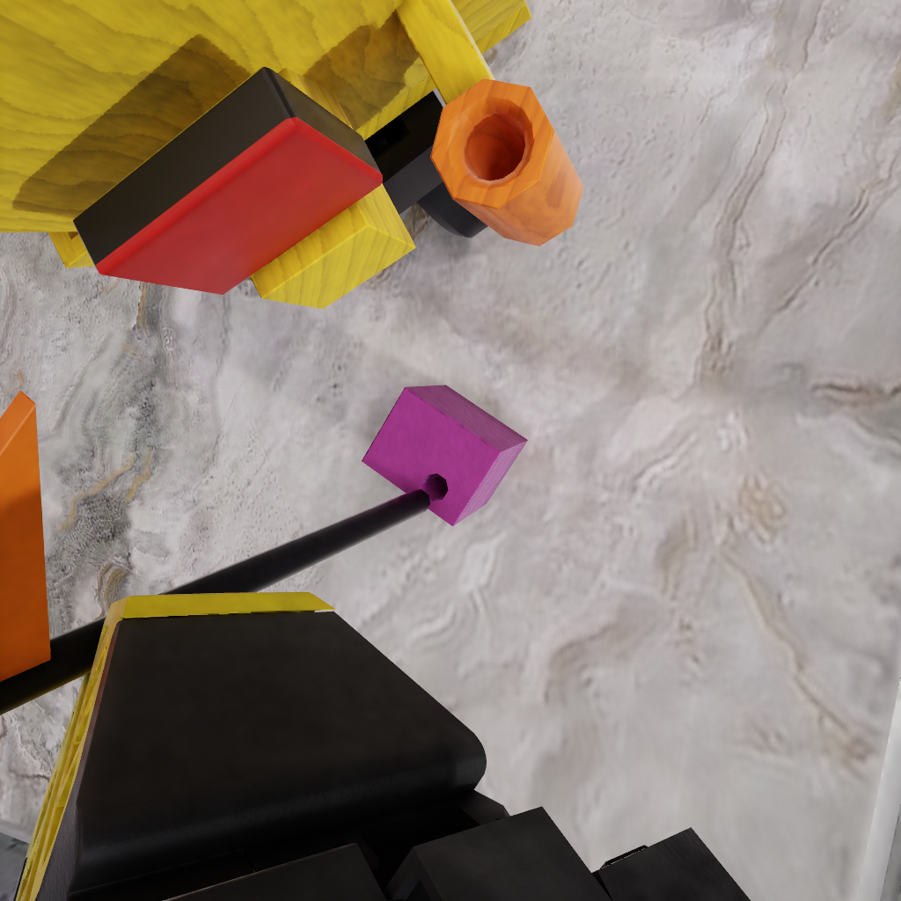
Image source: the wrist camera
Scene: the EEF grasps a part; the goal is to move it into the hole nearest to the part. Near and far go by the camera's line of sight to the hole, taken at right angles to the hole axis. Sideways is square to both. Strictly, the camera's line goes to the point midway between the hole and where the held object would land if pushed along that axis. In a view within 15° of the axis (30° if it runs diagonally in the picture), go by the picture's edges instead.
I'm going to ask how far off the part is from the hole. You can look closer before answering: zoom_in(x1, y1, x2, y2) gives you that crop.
zoom_in(360, 450, 470, 560)
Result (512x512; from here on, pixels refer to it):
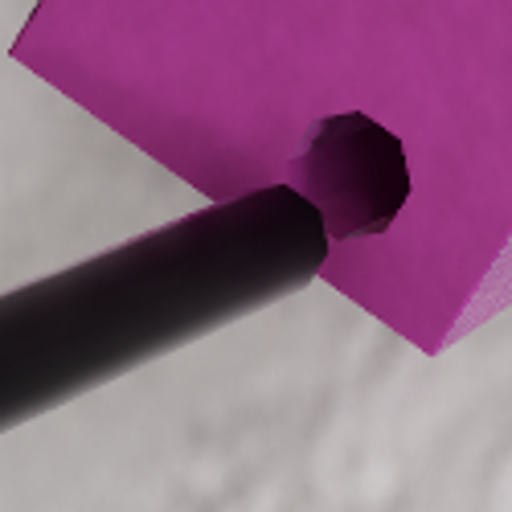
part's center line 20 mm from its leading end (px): [161, 290]

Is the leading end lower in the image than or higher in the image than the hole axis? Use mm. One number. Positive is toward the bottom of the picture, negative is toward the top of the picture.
2.0

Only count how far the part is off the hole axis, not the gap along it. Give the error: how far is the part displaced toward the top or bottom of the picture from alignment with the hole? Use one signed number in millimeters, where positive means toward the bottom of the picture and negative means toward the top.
+2.0 mm
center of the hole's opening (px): [348, 175]
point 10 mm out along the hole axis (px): [305, 195]

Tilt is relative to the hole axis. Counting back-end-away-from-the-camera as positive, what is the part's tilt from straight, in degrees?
7.5 degrees
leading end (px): [288, 233]

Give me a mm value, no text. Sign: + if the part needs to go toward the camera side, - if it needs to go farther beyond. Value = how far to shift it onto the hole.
5.7
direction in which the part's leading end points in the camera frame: [0.41, -0.14, 0.90]
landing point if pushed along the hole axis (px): [296, 229]
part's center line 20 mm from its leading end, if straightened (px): [193, 280]
